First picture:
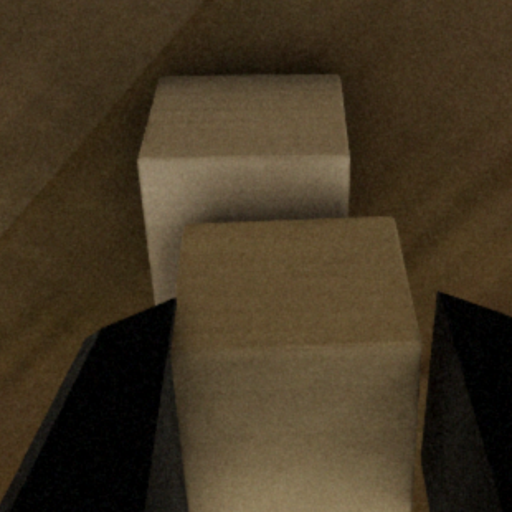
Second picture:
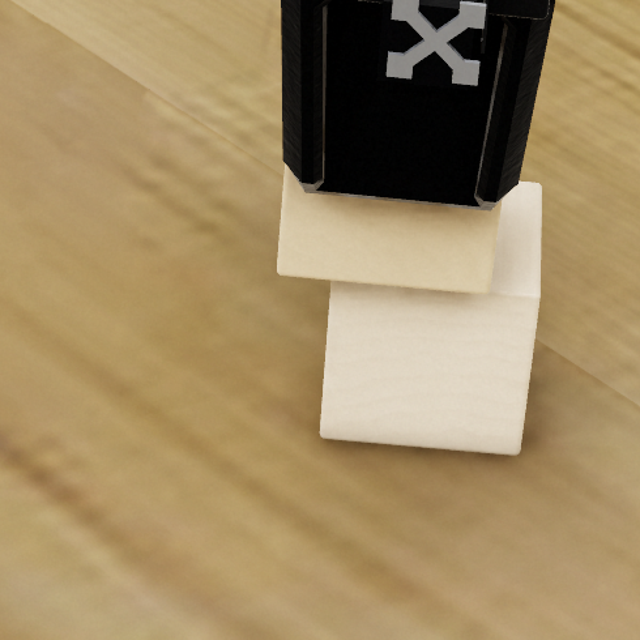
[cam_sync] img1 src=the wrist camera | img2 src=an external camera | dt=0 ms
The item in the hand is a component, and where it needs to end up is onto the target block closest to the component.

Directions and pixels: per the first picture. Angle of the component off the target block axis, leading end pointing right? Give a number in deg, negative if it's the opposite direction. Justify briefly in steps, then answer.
Leading end at [292, 303]
20 mm back along its center line: [296, 397]
If it were straight, that would be at [293, 399]
The difference has a component of 2.5 px right
At about 8.07 px/mm, that's 2.5 / 8.07 = 0.3 mm
Its back end leans asin(0.3 / 20) = 1° that way, so its leading end points left
So: -1
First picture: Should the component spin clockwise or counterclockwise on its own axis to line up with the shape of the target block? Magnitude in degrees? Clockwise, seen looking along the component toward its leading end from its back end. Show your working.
Across its leading end, its midline runs from [193, 307] to [391, 299]
Matched to the target block, that would run from [193, 305] to [391, 301]
So it's rolled about 1° counterclockwise
So: Clockwise, 1°
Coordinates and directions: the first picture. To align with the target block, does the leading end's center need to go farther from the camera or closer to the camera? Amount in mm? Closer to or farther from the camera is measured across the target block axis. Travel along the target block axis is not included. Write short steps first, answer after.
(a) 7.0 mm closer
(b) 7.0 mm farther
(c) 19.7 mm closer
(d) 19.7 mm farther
The first picture: leading end at [292, 303], target block at [247, 248]
The second picture: leading end at [386, 226], target block at [440, 226]
Let g be the gap along the axis, d the offset away from the first picture's camera, and s the offset to the right in the first picture
s ≈ 6.4 mm
In the first picture it looks 7.4 mm out along the axis: 0.55 g + 0.84 d - 0.04 s = 7.4
In the second picture it looks -0.8 mm out along the axis: 0.83 g + 0.01 d - 0.55 s = -0.8
Solving: g = 3.2 mm, d = 7.0 mm
So: a
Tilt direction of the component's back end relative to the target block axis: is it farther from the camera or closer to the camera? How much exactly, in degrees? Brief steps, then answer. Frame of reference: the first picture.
If it were straight, the component would be seen about 36° from end-on
It's seen about 36° from end-on
Its back end leans 36 - 36 = 0°
So: 0°
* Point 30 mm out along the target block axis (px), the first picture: [239, 392]
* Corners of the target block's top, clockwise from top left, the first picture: [134, 158], [351, 156], [346, 326], [156, 329]
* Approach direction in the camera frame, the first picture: [-0.02, -0.59, 0.81]
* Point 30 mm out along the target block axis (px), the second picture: [459, 36]
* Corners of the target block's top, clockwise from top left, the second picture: [343, 161], [543, 180], [541, 295], [330, 275]
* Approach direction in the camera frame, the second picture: [-0.11, 0.79, 0.60]
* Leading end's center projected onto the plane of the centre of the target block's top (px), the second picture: [384, 246]
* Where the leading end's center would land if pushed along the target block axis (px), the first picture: [292, 290]
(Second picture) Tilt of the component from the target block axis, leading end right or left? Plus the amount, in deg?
Left, 1°
